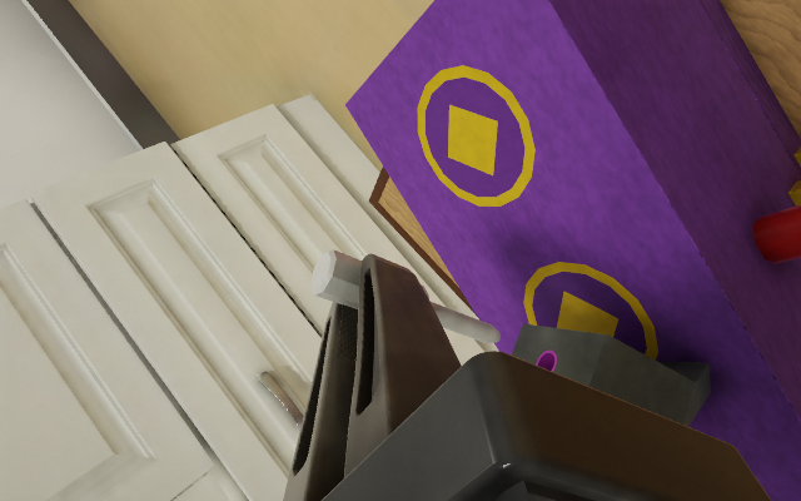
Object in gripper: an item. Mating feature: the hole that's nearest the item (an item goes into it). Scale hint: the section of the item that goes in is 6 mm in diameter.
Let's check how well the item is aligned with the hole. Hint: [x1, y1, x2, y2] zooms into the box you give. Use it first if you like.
[410, 270, 580, 440]
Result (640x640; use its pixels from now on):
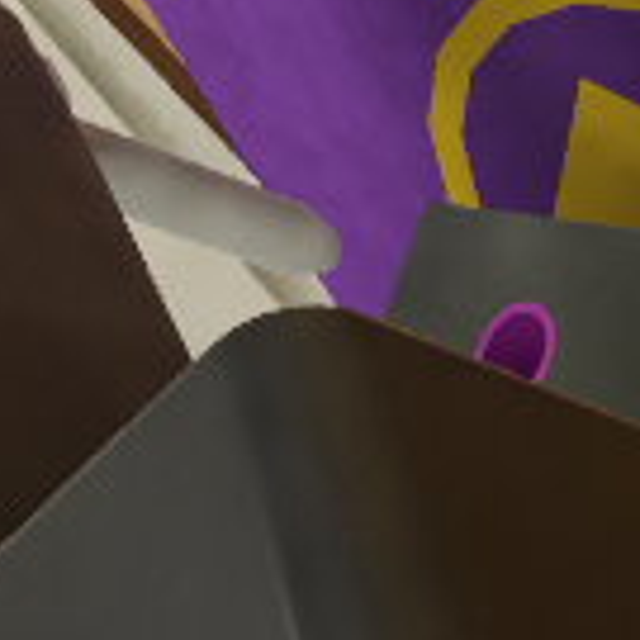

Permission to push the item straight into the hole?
No. Swing the item's rear end 5° up in the image and 7° farther from the camera, pivoting on its leading end. Move the item 0.8 mm down in the image and 3.3 mm closer to the camera. Then slide it straight in.
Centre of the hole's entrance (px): (513, 354)
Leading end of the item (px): (330, 253)
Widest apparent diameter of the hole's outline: 90 px
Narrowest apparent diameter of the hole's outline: 58 px
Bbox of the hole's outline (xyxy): [481, 311, 545, 397]
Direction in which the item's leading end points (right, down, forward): [0.82, 0.35, 0.46]
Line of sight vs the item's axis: 50°
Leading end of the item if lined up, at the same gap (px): (347, 272)
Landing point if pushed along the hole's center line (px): (494, 335)
